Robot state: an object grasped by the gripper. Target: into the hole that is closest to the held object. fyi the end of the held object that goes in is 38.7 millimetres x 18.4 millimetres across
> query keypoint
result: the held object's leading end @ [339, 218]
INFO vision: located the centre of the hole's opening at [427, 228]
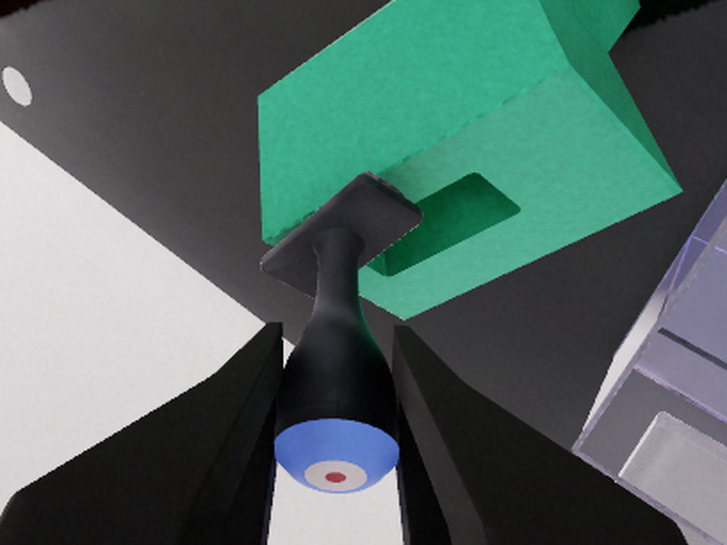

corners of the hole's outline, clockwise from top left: [334, 246], [475, 170], [524, 210], [387, 278]
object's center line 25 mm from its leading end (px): [337, 306]
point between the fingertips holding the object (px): [337, 352]
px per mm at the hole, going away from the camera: 2.2
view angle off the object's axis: 47 degrees
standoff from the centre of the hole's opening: 4 mm
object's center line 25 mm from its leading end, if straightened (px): [350, 314]
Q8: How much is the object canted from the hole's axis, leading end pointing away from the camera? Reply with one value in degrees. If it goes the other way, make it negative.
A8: 9
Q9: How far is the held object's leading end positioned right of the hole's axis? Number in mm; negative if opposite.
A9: -21
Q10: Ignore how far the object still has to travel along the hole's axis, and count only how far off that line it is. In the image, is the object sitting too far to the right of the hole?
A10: No
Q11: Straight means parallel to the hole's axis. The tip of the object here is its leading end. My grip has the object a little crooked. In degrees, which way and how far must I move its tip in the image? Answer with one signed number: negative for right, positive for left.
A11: 5°
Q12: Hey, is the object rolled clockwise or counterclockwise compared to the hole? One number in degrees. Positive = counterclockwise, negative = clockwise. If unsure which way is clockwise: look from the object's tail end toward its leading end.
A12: 11
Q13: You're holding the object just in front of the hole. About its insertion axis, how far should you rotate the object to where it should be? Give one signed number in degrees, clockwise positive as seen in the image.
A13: +11°
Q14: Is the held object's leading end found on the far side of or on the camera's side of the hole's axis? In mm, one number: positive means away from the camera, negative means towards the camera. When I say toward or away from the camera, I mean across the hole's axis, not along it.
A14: -16
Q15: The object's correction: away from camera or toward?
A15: Away from the camera.
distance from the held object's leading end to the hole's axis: 27 mm
